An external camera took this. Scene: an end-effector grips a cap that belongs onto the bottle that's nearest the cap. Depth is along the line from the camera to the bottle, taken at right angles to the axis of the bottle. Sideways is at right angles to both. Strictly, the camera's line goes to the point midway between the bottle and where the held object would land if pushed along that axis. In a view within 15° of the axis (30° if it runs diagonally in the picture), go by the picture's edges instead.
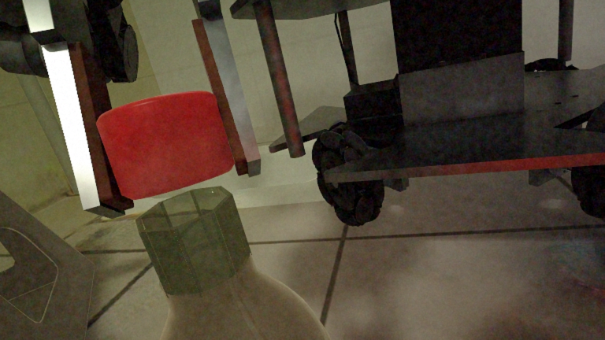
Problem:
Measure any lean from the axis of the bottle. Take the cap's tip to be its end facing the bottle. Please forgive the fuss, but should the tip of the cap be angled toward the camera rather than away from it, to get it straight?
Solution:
No

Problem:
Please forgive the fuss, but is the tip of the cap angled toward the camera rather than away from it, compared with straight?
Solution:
Yes

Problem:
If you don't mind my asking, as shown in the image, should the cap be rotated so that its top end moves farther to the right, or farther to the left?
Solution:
Its top end should move 2.2° farther to the left.

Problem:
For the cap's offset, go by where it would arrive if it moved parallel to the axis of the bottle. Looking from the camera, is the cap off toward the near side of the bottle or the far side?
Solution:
Far side

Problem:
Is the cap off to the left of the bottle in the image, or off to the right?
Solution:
It's off to the right.
